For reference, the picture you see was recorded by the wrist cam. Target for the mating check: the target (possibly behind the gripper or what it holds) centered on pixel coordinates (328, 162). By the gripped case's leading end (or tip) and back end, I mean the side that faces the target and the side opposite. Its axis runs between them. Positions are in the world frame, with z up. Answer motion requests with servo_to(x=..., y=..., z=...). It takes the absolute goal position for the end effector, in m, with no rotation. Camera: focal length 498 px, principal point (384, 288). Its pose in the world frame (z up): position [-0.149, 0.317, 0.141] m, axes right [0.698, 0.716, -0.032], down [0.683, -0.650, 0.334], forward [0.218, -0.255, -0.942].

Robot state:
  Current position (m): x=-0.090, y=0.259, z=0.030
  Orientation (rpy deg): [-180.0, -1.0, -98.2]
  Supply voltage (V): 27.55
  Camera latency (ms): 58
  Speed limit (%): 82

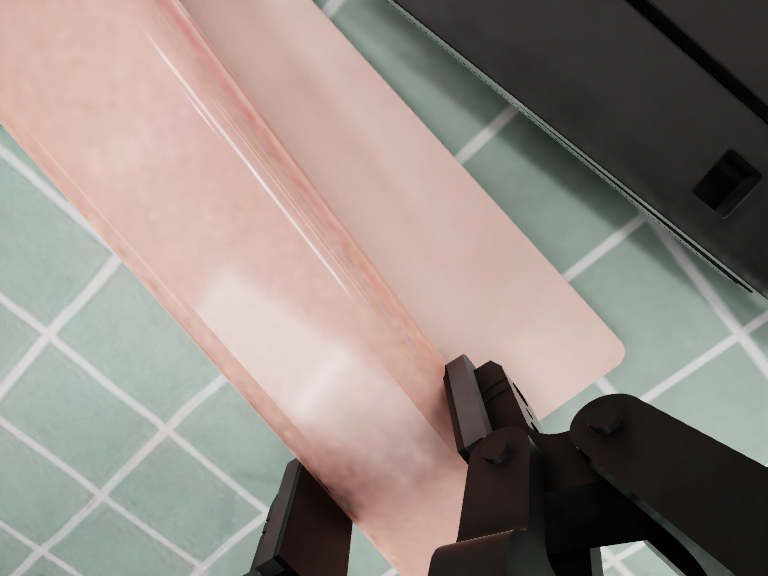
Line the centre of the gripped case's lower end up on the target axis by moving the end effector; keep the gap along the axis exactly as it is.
servo_to(x=-0.109, y=0.287, z=0.030)
